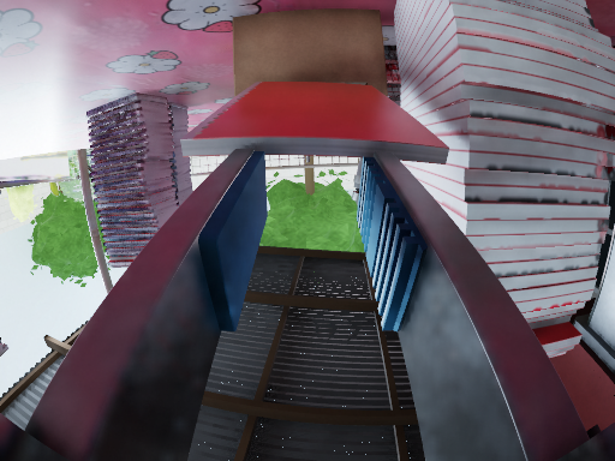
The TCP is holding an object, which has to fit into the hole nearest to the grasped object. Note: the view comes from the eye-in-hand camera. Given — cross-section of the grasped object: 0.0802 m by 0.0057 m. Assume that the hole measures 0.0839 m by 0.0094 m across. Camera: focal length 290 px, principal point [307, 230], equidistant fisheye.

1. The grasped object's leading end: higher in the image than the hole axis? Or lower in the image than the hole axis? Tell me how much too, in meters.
0.000 m
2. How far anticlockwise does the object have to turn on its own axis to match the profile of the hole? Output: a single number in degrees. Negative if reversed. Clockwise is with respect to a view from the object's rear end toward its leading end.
+5
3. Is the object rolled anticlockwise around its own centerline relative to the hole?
no
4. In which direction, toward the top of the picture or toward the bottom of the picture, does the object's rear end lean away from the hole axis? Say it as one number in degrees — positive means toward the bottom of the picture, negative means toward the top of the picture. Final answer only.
+20
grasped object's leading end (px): [313, 85]
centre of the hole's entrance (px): [311, 89]
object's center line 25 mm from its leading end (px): [314, 91]
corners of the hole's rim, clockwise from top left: [254, 87], [367, 82], [368, 94], [255, 99]
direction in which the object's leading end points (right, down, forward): [0.01, -0.59, 0.81]
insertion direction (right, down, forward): [0.01, -0.28, 0.96]
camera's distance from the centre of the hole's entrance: 22.2 cm
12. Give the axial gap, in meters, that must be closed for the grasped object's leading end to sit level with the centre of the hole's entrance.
Unclear from nearly end-on: about 0.000 to 0.019 m. A side view would help.
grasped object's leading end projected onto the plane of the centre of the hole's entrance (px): [313, 89]
